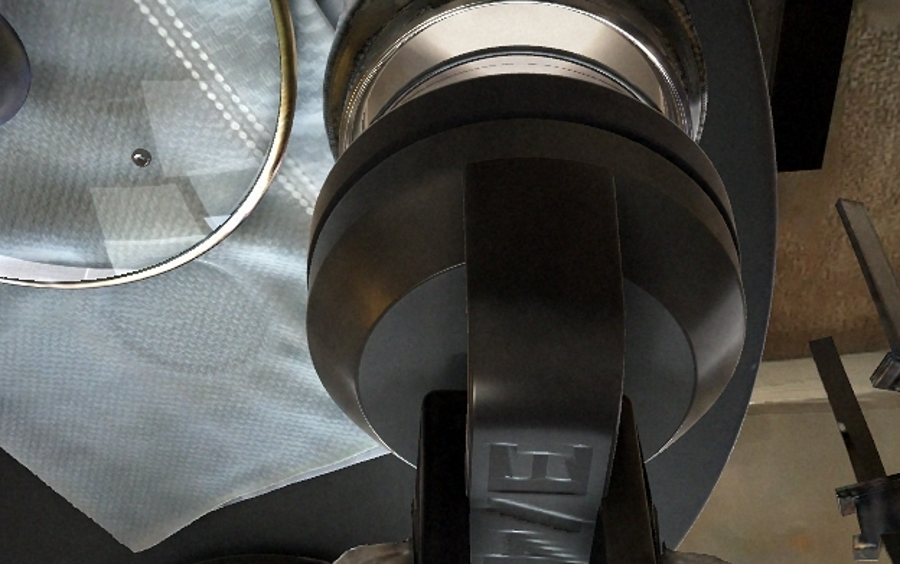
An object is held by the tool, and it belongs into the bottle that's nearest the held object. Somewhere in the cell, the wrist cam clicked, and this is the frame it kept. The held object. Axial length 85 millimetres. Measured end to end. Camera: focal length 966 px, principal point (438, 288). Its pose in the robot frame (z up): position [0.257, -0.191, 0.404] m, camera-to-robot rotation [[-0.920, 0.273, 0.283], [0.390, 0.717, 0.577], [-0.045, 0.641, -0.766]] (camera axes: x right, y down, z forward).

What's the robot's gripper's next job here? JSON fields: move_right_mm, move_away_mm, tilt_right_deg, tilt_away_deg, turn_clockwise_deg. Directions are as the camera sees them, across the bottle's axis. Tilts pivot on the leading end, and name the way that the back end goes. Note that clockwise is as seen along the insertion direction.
{"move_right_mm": -0.2, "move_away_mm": -3.2, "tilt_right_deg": 0, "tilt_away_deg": -1, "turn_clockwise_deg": 0}
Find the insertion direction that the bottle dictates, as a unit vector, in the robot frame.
[0.00, 0.00, -1.00]
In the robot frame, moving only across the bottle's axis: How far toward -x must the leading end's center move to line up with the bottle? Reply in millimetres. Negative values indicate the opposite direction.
+0.8
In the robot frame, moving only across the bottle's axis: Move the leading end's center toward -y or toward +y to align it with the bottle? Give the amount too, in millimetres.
3.1 mm -y
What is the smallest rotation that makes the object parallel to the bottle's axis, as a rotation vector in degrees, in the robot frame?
[1, 0, 0]
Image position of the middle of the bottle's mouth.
(514, 162)
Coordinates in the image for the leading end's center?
(515, 192)
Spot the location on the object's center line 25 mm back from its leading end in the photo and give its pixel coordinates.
(519, 270)
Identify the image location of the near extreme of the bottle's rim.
(509, 3)
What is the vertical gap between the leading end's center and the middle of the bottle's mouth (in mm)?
6.2
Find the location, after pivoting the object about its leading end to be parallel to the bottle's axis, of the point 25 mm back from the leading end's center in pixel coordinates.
(517, 267)
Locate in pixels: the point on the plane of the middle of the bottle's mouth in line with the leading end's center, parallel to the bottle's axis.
(515, 175)
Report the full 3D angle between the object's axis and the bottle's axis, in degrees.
1.5
